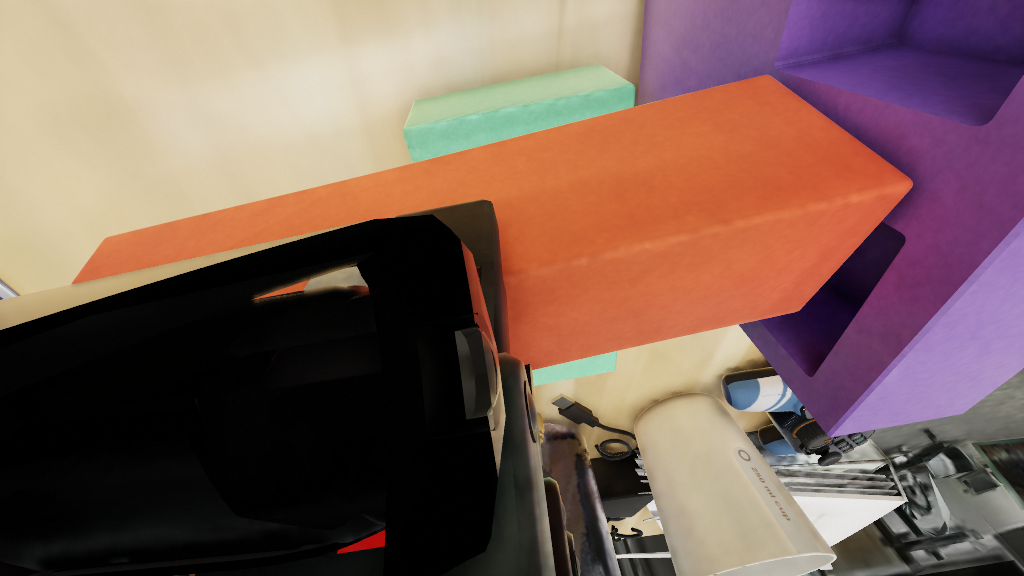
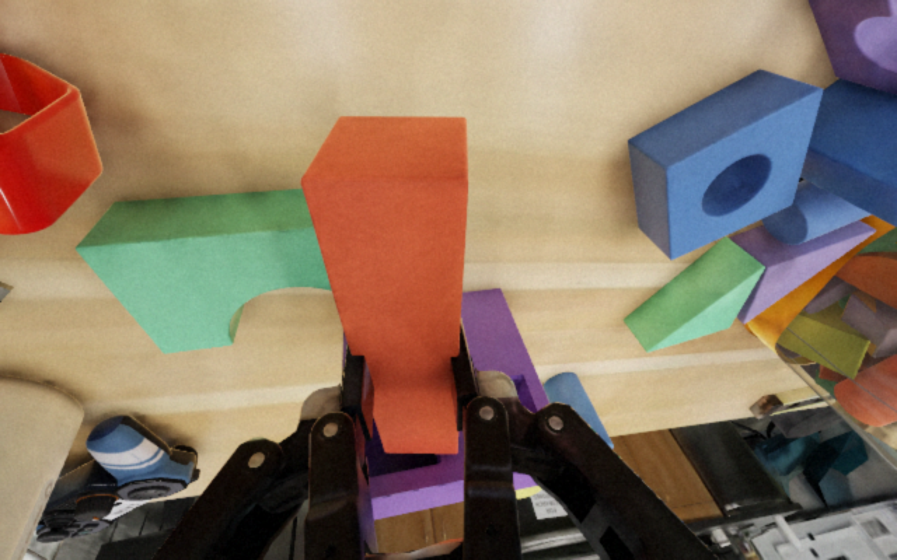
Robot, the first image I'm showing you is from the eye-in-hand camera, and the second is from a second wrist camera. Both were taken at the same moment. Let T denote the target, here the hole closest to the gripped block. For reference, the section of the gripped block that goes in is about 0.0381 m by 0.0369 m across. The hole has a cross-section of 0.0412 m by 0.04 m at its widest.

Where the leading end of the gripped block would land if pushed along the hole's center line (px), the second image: [424, 418]
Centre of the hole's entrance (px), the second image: [397, 429]
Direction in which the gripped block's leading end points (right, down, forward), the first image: [0.97, -0.23, -0.03]
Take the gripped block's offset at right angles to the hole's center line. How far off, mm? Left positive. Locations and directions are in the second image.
-14.5 mm
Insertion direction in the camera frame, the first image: [0.98, -0.19, -0.02]
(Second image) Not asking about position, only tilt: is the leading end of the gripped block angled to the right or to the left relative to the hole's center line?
Right
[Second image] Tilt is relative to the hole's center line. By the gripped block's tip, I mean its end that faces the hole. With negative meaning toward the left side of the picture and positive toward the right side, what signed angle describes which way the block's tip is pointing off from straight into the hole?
+2°
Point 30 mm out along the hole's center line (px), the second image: [392, 400]
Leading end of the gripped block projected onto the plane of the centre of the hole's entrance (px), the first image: [790, 196]
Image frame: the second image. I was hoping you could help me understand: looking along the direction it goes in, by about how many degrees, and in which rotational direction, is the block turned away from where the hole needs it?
12° clockwise
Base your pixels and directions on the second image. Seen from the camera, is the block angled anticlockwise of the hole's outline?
No
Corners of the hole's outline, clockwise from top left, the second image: [357, 400], [429, 388], [442, 463], [358, 479]
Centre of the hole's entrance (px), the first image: [780, 259]
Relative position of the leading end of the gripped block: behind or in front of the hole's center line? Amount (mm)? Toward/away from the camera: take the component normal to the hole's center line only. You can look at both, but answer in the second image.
Behind, 4.2 mm
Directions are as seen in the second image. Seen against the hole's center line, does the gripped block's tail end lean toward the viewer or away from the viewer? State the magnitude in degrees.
Toward, 1°
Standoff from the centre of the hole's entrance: 1.0 mm
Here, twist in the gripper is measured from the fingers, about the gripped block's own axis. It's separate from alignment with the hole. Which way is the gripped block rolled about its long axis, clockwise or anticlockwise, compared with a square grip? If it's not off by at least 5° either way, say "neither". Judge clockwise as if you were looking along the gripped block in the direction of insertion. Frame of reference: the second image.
Clockwise
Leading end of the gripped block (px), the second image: [424, 417]
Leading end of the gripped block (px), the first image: [786, 197]
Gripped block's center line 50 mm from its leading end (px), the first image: [563, 249]
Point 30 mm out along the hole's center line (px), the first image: [655, 282]
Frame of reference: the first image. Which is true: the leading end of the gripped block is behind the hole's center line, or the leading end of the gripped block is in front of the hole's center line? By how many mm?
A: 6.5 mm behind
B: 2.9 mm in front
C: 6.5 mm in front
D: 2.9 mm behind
C
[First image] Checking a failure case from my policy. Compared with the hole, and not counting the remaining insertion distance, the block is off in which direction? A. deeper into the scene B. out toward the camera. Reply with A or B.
B
